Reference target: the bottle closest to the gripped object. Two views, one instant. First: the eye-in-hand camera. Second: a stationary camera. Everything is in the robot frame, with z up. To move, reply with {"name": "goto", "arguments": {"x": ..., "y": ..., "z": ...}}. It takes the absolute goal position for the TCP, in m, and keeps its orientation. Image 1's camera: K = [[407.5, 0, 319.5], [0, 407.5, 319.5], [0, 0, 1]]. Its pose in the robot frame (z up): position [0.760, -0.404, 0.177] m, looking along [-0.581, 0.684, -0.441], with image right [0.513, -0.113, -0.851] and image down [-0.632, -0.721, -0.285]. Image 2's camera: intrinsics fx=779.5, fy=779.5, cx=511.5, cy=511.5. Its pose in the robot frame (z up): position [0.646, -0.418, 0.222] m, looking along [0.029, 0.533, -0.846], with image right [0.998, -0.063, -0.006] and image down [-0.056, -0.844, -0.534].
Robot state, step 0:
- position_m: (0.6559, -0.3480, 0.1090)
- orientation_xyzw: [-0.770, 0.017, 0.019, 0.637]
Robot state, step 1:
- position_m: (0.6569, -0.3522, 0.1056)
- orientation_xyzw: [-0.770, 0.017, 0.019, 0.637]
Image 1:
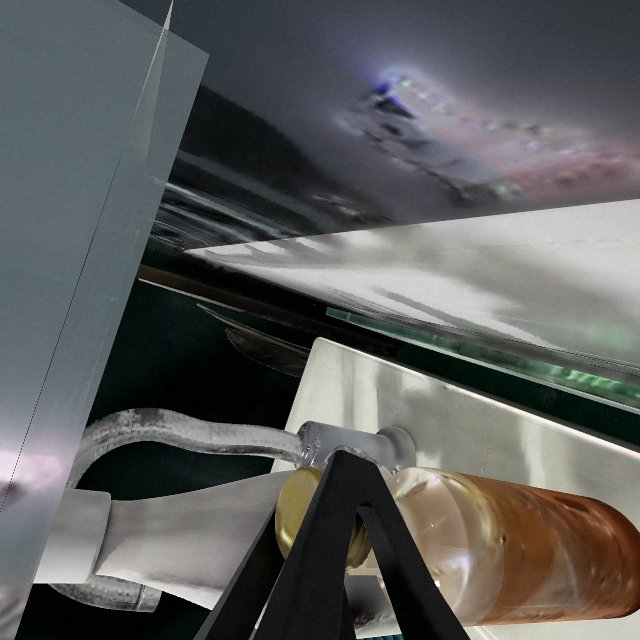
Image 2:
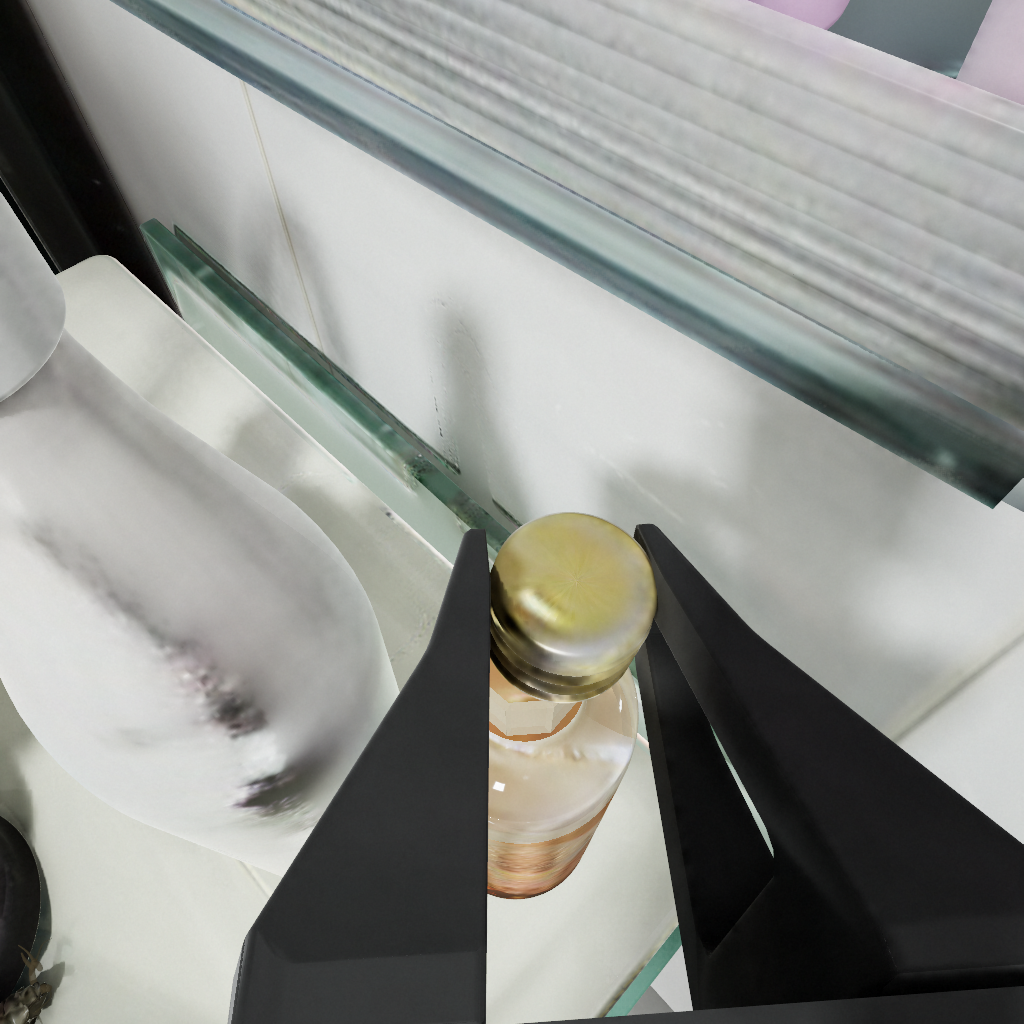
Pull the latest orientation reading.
[-0.770, 0.017, 0.019, 0.637]

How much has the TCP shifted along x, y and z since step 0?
(0.0010, -0.0042, -0.0034)

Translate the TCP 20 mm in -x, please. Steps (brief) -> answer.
Now at (0.6569, -0.3522, 0.1056)
Move by (-0.0200, 0.0000, 0.0000)
x: 0.6569 - 0.0200 = 0.6369
y: -0.3522 + 0.0000 = -0.3522
z: 0.1056 + 0.0000 = 0.1056
Answer: {"name": "goto", "arguments": {"x": 0.6369, "y": -0.3522, "z": 0.1056}}

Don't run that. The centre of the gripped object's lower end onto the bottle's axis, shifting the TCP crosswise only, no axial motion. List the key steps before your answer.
Now at (0.6569, -0.3522, 0.1056)
Move by (-0.0061, -0.0022, 0.0000)
x: 0.6569 - 0.0061 = 0.6508
y: -0.3522 - 0.0022 = -0.3544
z: 0.1056 + 0.0000 = 0.1056
Answer: {"name": "goto", "arguments": {"x": 0.6508, "y": -0.3544, "z": 0.1056}}
